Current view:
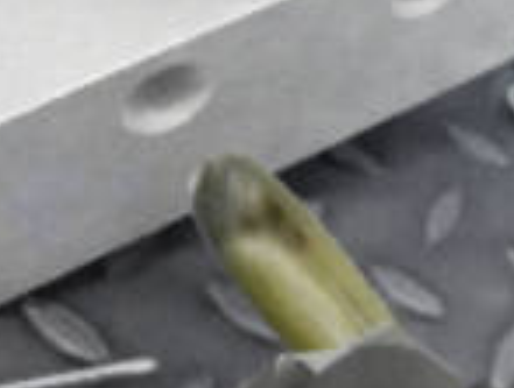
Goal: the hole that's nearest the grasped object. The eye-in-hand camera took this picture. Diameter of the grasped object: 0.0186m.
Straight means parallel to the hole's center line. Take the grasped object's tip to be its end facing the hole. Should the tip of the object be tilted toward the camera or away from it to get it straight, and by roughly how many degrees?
Away from the camera, 3°
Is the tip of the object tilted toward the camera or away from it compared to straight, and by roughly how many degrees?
Toward the camera, 3°
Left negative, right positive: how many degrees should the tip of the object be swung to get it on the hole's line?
7°
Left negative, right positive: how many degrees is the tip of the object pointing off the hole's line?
-7°
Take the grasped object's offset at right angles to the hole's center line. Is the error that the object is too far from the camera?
Yes
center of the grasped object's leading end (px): (210, 170)
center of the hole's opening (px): (169, 99)
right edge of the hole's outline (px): (214, 72)
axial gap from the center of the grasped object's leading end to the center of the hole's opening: 0.0150 m
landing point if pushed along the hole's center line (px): (176, 110)
